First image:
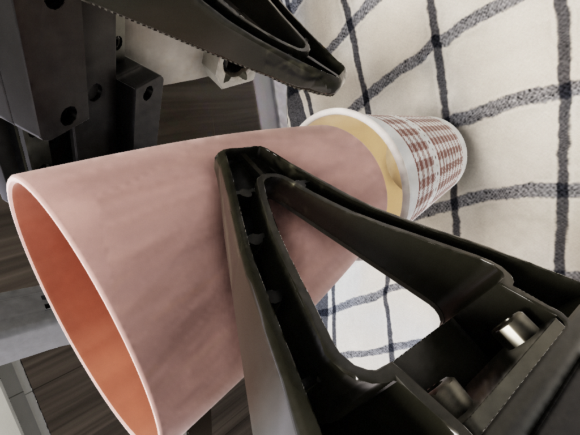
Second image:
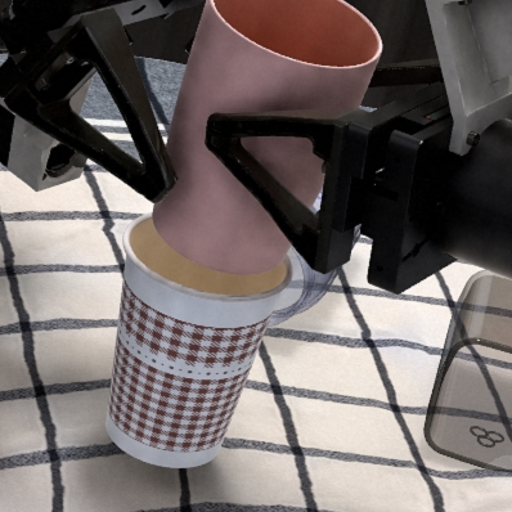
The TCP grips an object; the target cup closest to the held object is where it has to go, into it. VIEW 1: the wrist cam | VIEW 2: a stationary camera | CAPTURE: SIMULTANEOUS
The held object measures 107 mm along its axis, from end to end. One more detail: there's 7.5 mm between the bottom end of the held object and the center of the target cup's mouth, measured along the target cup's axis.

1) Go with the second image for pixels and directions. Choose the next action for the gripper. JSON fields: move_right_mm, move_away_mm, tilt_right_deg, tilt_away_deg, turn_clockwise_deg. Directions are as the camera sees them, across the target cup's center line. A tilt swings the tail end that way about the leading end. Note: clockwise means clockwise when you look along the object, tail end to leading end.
{"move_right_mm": -2.2, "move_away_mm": -1.7, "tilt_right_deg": -5, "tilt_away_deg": 3, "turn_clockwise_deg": 0}
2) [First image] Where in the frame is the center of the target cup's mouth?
x=335, y=189
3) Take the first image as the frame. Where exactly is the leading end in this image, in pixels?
x=329, y=190
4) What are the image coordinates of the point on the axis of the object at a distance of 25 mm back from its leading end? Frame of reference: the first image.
x=293, y=208
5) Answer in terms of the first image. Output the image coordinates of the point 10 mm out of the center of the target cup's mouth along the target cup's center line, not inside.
x=321, y=193
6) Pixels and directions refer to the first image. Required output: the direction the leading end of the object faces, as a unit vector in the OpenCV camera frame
[0.65, -0.35, 0.67]
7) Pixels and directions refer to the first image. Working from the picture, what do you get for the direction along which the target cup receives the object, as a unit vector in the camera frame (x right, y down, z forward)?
[0.72, -0.28, 0.64]
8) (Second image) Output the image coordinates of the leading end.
x=218, y=235
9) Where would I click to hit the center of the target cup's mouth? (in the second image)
x=208, y=251
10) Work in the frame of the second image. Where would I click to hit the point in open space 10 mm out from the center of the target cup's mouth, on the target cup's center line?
x=213, y=231
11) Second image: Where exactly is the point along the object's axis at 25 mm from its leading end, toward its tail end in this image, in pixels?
x=235, y=187
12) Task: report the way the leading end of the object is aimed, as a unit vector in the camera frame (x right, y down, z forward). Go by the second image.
[-0.30, 0.81, 0.50]
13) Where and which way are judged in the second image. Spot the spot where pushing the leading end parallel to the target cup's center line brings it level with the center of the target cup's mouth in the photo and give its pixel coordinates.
x=214, y=251
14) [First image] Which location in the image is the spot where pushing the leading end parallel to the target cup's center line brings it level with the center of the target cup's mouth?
x=339, y=186
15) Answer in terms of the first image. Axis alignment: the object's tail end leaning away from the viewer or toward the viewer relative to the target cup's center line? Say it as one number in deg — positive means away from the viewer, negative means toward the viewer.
-3.0
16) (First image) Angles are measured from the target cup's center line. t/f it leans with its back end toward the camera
true
